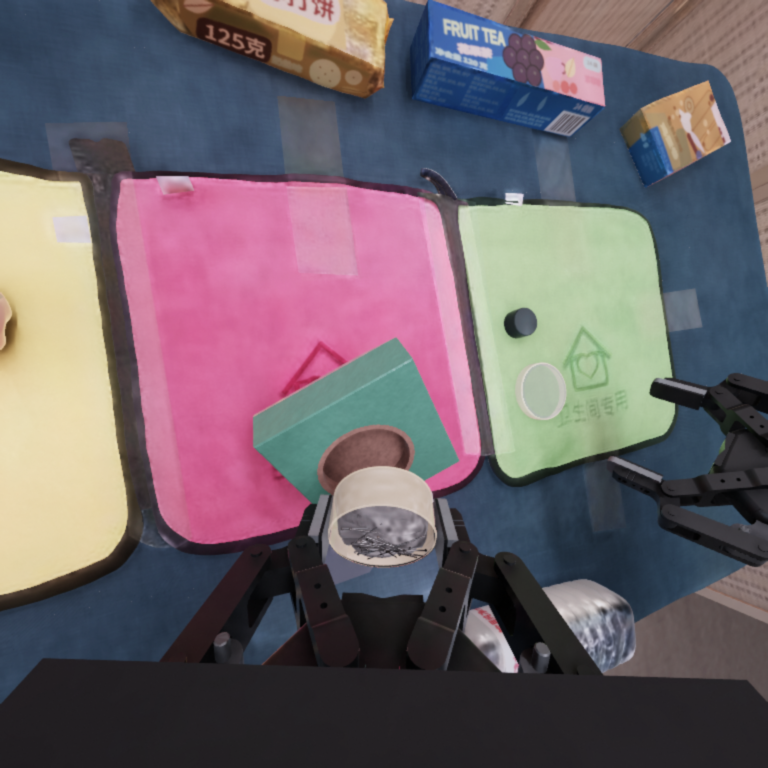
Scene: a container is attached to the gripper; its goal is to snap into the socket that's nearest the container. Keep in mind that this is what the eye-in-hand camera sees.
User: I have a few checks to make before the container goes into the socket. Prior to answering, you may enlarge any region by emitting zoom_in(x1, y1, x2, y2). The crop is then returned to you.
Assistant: zoom_in(270, 410, 480, 620)
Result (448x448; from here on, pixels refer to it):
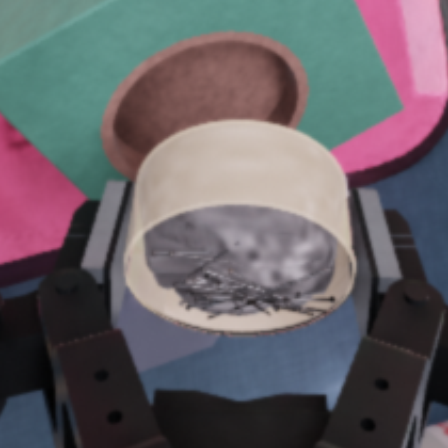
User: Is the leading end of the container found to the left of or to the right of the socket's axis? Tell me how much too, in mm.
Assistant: 1.2 mm right
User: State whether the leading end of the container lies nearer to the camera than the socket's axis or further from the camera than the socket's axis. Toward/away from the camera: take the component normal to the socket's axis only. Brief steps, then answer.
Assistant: Leading end at [241, 191], socket at [208, 116]
Gap along the axis ≈ 33.8 mm
Pushed straight in, it lands at [209, 106]
Its miss has a component of 8.6 px nearer to the camera
Scale that way ≈ 2.2 px/mm
Offset = 8.6 / 2.2 = 3.9 mm
Answer: Nearer
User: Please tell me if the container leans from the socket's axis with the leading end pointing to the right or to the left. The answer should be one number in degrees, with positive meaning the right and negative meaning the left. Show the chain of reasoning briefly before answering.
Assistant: Leading end at [241, 191]
30 mm back along its center line: [239, 294]
If it were straight, that would be at [277, 288]
The difference has a component of 38.4 px to the left
At about 4.14 px/mm, that's 38.4 / 4.14 = 9.3 mm
Its rear end leans asin(9.3 / 30) = 18° that way, so its leading end points to the right
Answer: 18
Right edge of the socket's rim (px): [296, 80]
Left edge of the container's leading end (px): [140, 205]
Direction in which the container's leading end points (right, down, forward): [0.02, -0.57, 0.82]
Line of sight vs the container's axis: 53°
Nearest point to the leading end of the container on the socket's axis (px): [240, 201]
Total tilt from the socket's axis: 18°
